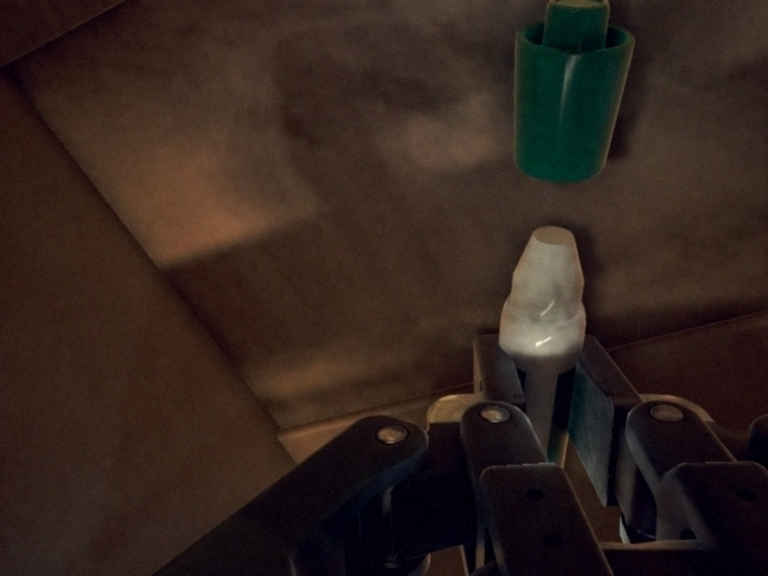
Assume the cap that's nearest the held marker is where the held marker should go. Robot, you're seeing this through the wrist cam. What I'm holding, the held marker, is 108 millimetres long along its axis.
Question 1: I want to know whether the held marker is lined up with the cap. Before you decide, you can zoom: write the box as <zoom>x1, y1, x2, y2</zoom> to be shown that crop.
<zoom>360, 50, 720, 410</zoom>
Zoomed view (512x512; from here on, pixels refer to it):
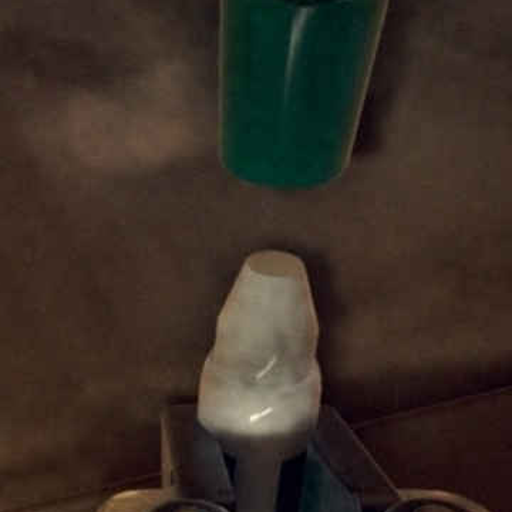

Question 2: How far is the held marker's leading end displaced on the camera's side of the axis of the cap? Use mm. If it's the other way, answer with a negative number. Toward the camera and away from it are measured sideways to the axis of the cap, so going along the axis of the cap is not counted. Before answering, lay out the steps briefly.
Leading end at (274, 263), cap at (282, 160)
Gap along the axis ≈ 16.9 mm
Pushed straight in, it lands at (289, 151)
Its miss has a component of 9.3 px away from the camera
Scale that way ≈ 3.24 px/mm
Offset = 9.3 / 3.24 = 2.9 mm
Answer: -2.9

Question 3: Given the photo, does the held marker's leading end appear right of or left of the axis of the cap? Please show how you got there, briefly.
Leading end at (274, 263), cap at (282, 160)
Gap along the axis ≈ 16.9 mm
Pushed straight in, it lands at (289, 151)
Its miss has a component of 6.0 px right
Scale that way ≈ 7.91 px/mm
Offset = 6.0 / 7.91 = 0.8 mm
Answer: Right

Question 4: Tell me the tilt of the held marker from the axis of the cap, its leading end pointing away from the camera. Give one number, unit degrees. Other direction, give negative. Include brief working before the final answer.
Leading end at (274, 263)
30 mm back along its center line: (254, 434)
If it were straight, that would be at (253, 428)
The difference has a component of 5.9 px toward the camera
At about 4.06 px/mm, that's 5.9 / 4.06 = 1.5 mm
Its tail end leans asin(1.5 / 30) = 3° that way, so its leading end points away from the camera
Answer: 3

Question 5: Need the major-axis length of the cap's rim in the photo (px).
117 px

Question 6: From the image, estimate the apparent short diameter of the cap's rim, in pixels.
48 px

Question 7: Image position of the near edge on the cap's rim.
(278, 185)

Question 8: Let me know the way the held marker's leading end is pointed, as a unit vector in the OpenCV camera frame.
[-0.02, -0.85, -0.53]

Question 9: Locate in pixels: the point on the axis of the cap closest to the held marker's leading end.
(268, 273)

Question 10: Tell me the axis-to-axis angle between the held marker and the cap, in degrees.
3°
